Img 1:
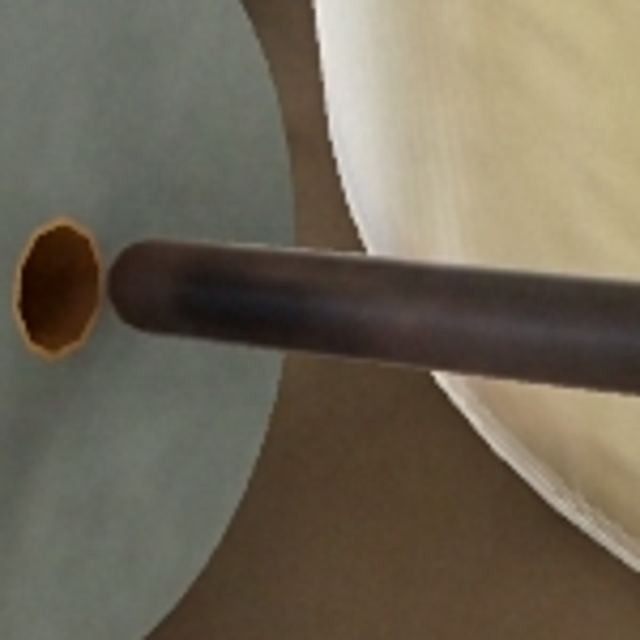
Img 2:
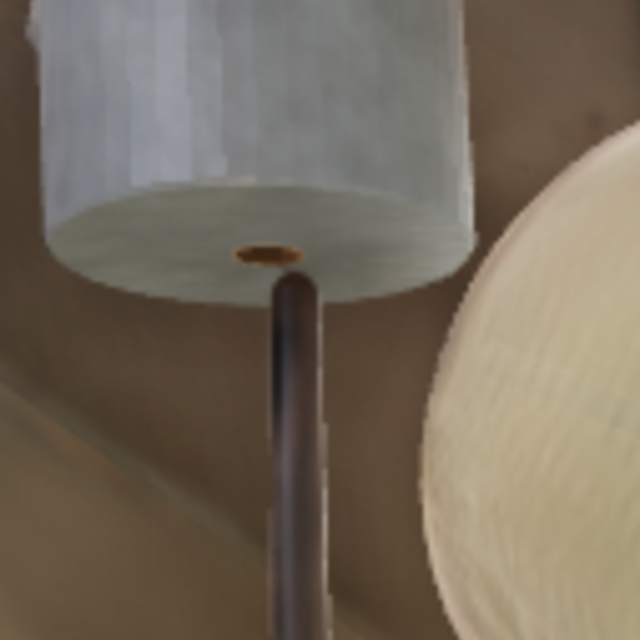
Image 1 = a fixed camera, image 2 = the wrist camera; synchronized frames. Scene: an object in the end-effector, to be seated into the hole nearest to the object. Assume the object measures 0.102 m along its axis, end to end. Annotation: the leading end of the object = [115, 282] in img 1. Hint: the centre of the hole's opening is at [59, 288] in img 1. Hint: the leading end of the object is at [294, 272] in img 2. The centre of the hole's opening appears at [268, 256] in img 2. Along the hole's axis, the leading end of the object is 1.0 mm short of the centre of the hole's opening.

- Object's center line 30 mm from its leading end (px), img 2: [306, 565]
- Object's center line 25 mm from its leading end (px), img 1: [528, 321]
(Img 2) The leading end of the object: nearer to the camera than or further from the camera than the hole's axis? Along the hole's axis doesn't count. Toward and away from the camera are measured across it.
Further
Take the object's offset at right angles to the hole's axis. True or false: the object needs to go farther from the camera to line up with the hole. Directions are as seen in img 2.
False
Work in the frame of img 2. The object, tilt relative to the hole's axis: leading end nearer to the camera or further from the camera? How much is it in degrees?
Further, 1 deg
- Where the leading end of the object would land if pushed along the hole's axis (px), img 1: [99, 280]
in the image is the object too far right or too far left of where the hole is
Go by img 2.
too far right
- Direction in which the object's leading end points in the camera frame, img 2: [-0.06, -1.00, 0.08]
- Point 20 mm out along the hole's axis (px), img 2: [277, 454]
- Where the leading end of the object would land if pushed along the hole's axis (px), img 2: [293, 262]
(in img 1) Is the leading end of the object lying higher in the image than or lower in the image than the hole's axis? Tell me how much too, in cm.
Higher, 0.06 cm
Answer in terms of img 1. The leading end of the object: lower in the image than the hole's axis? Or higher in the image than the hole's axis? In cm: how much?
Higher, 0.06 cm
